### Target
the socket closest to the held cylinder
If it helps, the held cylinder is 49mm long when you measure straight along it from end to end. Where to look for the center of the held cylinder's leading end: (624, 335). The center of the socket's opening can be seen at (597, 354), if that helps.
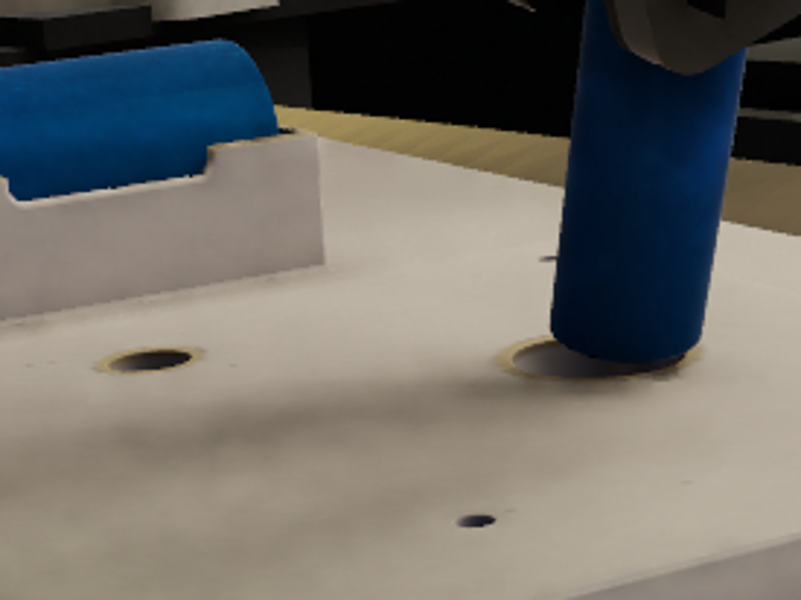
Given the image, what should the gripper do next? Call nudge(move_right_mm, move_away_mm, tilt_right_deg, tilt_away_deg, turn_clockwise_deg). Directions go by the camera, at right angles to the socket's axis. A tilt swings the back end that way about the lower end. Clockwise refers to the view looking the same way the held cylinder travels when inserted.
nudge(-2.8, 3.4, -7, 9, 0)

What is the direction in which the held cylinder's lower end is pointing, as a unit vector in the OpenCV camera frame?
[-0.03, 0.84, 0.55]

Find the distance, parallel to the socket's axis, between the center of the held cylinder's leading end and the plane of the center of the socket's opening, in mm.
3 mm

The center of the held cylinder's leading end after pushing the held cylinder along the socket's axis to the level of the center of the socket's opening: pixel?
(624, 362)
